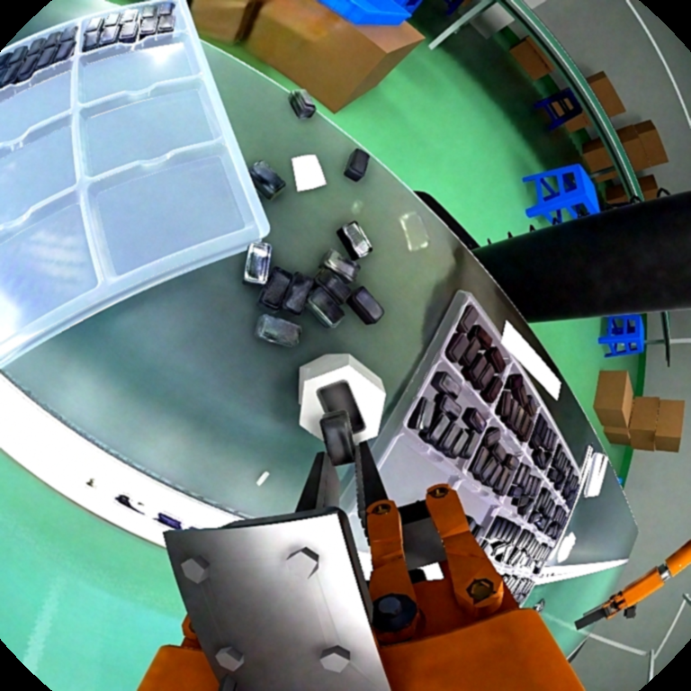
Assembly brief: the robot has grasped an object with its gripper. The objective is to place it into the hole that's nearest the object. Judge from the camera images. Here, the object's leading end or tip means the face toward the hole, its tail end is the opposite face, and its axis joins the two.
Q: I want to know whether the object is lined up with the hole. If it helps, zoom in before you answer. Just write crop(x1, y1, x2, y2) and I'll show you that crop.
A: crop(260, 340, 420, 500)
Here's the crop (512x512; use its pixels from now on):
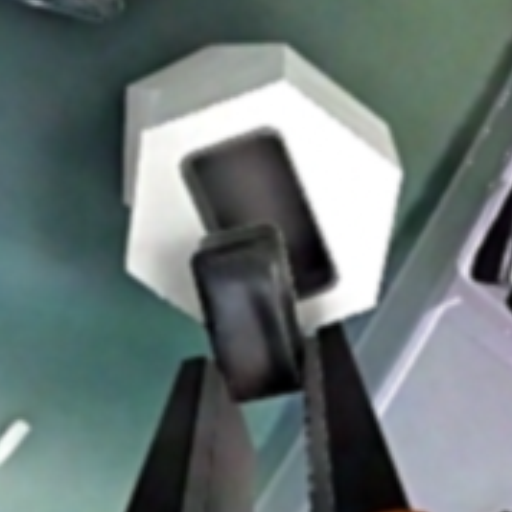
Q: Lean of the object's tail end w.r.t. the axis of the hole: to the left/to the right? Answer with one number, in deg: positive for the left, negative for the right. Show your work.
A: Leading end at [254, 302]
10 mm back along its center line: [251, 320]
If it were straight, that would be at [251, 330]
The difference has a component of 1.1 px to the left
At about 6.22 px/mm, that's 1.1 / 6.22 = 0.2 mm
Its tail end leans asin(0.2 / 10) = 1° that way, so its leading end points to the right
Answer: 1
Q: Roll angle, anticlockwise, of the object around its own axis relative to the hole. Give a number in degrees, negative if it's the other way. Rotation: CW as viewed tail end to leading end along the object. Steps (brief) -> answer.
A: Across its leading end, its midline runs from [212, 311] to [295, 293]
Matched to the hole, that would run from [214, 316] to [293, 288]
So it's rolled about 8° clockwise
Answer: -8
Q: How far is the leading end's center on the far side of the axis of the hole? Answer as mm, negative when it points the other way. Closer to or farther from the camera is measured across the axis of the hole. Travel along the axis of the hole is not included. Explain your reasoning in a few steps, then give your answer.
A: Leading end at [254, 302], hole at [260, 224]
Gap along the axis ≈ 2.9 mm
Pushed straight in, it lands at [254, 295]
Its miss has a component of 71.1 px further from the camera
Scale that way ≈ 5.3 px/mm
Offset = 71.1 / 5.3 = 13.4 mm
Answer: 13.4
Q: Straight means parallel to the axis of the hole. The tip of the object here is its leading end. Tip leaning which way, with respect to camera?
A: Away from the camera.
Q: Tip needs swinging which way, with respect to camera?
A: Toward the camera.
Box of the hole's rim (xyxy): [180, 129, 338, 312]
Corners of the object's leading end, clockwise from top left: [193, 236], [277, 218], [312, 365], [231, 382]
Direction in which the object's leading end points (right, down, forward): [0.02, -0.02, 1.00]
